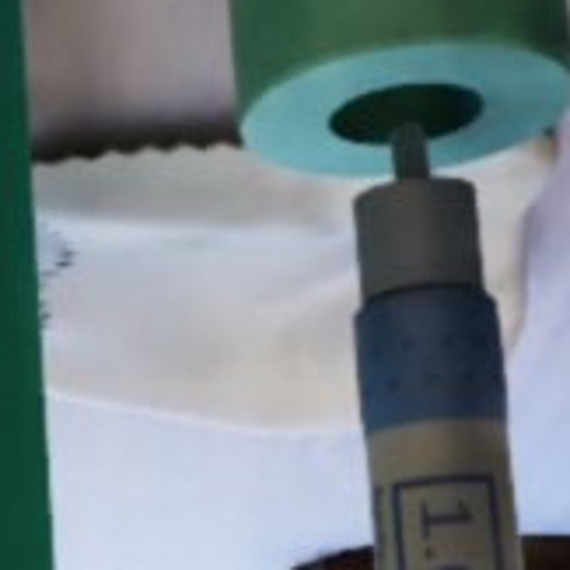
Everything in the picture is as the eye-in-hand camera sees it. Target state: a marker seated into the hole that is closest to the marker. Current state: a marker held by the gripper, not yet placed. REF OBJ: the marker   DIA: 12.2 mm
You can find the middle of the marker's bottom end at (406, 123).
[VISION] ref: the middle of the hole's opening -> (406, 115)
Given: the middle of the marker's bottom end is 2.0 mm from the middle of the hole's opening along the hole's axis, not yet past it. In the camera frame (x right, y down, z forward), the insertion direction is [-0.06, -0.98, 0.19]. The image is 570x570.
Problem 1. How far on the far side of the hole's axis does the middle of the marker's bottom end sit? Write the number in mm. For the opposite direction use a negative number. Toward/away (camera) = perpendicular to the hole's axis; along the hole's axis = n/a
-3.1
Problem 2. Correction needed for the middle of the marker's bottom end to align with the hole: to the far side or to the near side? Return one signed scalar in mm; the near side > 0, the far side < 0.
-3.1
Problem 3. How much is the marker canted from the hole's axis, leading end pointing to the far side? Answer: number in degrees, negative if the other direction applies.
-3
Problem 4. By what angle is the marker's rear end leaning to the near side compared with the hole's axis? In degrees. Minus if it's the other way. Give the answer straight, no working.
-3
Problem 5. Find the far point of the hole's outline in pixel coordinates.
(408, 143)
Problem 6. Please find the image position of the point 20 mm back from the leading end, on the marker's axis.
(427, 351)
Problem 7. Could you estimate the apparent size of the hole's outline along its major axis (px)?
157 px
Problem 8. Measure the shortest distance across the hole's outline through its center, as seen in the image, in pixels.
59 px
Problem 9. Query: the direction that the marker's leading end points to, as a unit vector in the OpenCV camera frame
[-0.06, -0.99, 0.14]
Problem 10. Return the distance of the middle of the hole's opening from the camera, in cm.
18.7 cm
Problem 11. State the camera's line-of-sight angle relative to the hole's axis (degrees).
68 degrees
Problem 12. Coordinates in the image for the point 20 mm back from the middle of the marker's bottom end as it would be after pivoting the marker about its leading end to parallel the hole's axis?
(428, 348)
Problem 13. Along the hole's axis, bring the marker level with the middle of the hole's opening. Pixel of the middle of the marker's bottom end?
(404, 101)
